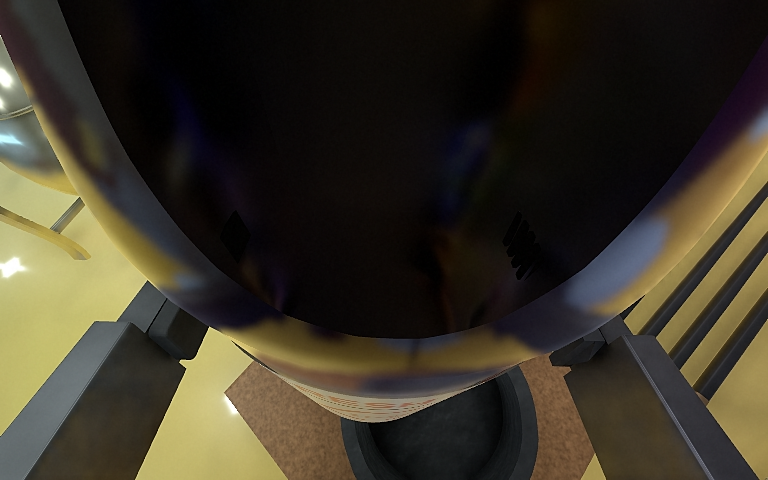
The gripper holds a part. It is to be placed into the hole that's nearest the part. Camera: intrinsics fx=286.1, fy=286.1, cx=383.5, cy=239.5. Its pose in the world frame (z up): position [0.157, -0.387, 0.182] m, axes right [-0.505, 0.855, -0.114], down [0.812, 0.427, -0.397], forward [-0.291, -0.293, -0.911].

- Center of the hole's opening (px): [434, 408]
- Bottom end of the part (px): [373, 332]
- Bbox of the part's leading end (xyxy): [305, 272, 440, 410]
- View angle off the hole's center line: 7°
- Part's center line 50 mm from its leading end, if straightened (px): [350, 317]
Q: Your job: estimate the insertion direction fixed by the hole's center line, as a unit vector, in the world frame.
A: [0.00, 0.00, -1.00]
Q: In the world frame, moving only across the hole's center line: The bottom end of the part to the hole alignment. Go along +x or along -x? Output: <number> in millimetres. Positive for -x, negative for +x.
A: -14.6
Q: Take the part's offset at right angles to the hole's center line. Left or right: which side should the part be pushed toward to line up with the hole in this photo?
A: right
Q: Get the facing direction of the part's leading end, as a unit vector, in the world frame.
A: [0.25, -0.05, -0.97]
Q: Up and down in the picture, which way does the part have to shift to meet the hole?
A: Down
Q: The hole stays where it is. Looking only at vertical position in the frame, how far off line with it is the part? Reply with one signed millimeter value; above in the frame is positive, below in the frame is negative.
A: +33.3 mm
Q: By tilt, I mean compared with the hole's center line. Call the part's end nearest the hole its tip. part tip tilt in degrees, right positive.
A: -10
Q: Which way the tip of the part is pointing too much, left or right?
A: It points too much to the left.
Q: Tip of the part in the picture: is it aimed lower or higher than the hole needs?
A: lower
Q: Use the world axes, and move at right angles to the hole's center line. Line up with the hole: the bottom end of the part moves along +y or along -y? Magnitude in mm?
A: +y, 40.6 mm
